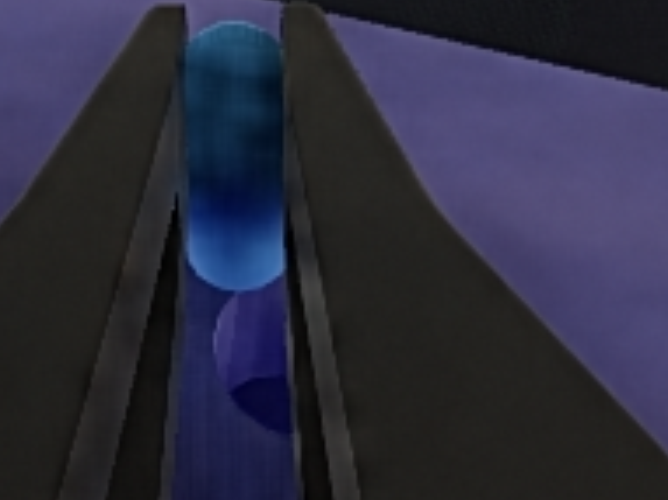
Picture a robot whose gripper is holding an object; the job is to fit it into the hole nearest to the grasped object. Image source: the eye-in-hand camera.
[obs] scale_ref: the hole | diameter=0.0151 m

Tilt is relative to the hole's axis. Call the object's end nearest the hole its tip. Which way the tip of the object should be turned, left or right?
It should be turned to the left.
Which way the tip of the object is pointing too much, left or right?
It points too much to the right.
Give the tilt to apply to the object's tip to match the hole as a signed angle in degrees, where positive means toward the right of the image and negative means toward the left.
-7°
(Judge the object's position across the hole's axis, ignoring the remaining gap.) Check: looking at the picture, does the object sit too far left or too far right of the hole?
Too far left
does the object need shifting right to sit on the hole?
yes
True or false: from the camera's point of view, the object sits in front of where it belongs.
False
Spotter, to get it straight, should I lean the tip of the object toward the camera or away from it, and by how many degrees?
Toward the camera, 2°
